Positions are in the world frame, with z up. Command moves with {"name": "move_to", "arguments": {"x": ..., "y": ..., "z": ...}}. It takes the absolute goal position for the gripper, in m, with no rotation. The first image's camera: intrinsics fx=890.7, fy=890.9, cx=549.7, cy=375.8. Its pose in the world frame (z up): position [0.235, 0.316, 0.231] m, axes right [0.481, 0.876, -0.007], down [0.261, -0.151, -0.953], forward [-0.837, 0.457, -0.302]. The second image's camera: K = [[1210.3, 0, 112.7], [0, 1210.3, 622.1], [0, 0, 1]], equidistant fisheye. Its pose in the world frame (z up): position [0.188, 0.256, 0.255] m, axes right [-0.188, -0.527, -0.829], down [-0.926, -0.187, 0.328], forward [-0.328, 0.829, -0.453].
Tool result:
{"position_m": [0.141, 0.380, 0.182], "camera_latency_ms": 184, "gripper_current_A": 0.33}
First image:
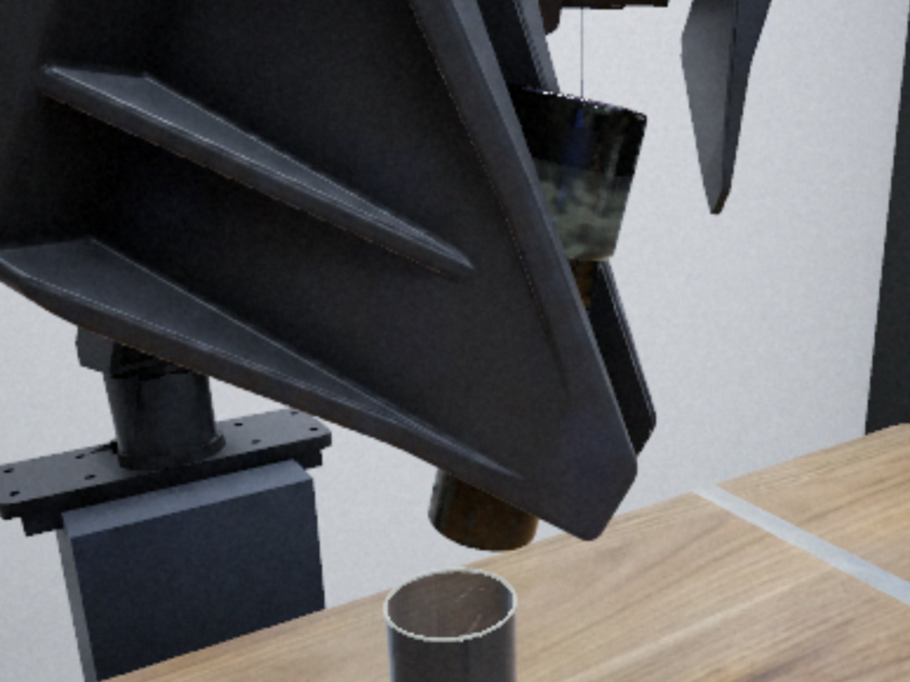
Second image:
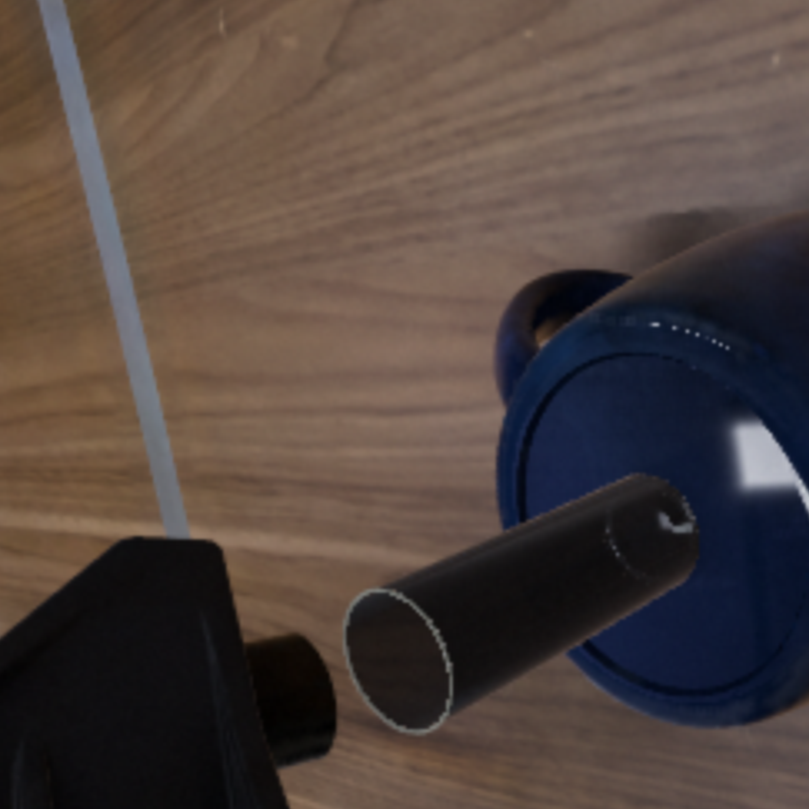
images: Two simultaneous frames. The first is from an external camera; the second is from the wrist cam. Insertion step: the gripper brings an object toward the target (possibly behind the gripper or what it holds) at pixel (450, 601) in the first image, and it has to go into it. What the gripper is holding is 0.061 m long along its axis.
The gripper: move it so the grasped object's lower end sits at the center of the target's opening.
{"name": "move_to", "arguments": {"x": 0.143, "y": 0.374, "z": 0.172}}
